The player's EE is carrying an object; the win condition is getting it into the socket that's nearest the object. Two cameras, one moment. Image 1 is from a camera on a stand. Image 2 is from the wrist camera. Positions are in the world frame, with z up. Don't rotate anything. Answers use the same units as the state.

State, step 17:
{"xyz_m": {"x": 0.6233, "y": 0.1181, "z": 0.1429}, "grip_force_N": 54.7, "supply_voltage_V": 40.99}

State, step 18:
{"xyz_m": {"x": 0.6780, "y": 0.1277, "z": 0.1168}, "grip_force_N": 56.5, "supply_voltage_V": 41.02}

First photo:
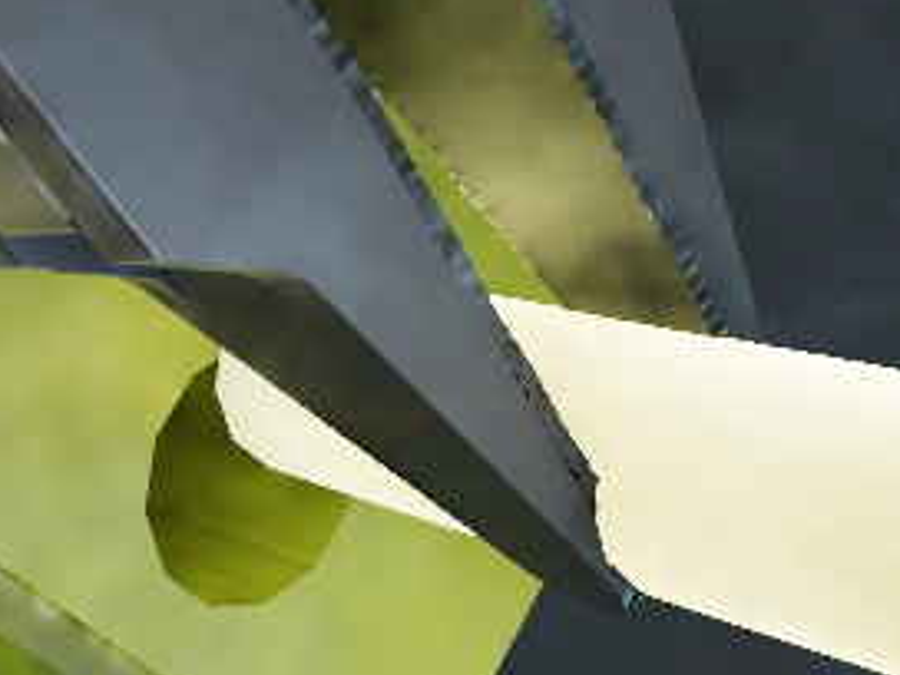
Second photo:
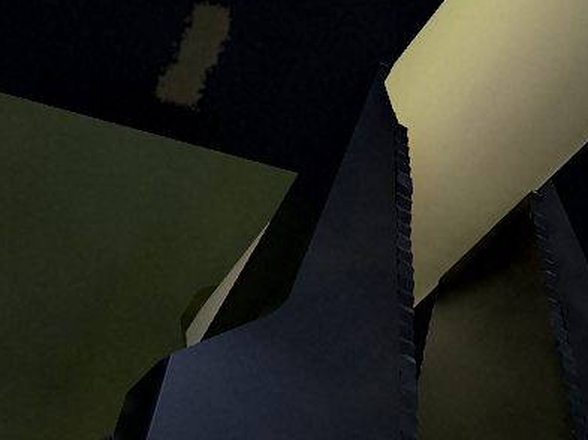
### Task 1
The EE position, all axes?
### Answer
{"x": 0.6780, "y": 0.1277, "z": 0.1168}
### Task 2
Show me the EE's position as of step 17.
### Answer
{"x": 0.6233, "y": 0.1181, "z": 0.1429}
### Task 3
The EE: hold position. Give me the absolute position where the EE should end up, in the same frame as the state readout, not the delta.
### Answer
{"x": 0.6780, "y": 0.1277, "z": 0.1168}
